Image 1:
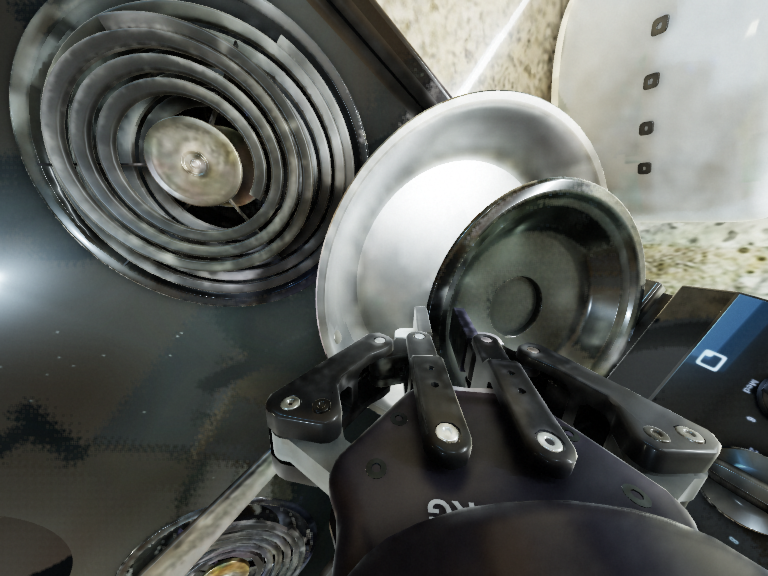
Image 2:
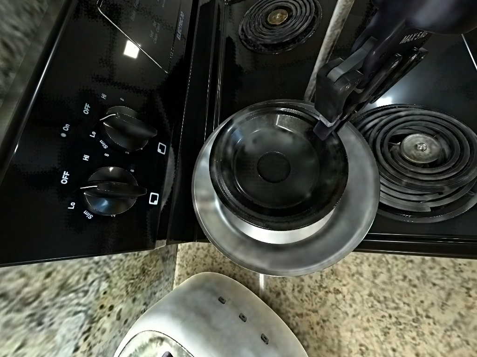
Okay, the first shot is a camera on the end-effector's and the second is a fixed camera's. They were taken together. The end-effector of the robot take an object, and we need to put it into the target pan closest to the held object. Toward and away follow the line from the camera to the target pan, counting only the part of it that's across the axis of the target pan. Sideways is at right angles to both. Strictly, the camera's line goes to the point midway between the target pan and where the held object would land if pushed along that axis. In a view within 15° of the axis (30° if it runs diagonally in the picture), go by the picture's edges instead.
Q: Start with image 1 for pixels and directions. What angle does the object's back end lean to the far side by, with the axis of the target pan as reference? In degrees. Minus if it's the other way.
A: -7.3

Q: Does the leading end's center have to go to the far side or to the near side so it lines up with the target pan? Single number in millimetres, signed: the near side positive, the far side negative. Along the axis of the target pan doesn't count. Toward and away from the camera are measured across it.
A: -1.8

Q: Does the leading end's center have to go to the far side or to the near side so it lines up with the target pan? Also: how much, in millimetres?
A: far side, 1.8 mm
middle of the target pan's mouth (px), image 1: (484, 288)
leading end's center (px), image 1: (512, 305)
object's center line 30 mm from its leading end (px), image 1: (541, 318)
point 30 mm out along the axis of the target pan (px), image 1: (508, 300)
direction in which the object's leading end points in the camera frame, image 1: [-0.25, -0.25, 0.93]
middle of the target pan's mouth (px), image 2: (274, 176)
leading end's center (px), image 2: (273, 167)
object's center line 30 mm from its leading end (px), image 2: (274, 161)
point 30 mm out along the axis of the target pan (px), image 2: (272, 170)
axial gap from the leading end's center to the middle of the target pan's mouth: 36.8 mm
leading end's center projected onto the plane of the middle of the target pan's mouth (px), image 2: (274, 174)
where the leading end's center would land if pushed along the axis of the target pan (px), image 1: (482, 290)

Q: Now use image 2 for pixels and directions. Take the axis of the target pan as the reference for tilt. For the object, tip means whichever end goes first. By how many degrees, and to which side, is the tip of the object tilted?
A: 7.2° to the left

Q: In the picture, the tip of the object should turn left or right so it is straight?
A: right
